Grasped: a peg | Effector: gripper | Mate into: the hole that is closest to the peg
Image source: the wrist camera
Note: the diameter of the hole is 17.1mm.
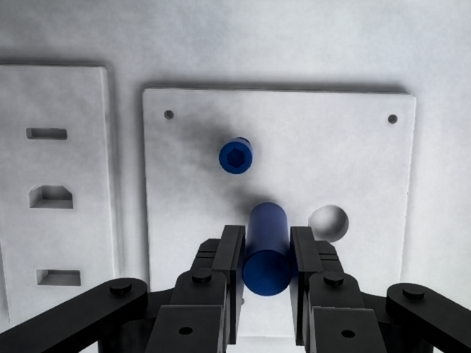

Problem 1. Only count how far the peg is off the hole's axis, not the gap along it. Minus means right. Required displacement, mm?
-25.1 mm

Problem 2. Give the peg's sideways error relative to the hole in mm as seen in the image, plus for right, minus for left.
-25.1 mm

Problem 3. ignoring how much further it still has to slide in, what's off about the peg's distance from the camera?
it's too close

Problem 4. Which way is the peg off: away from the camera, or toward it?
toward

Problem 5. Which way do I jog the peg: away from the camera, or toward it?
away
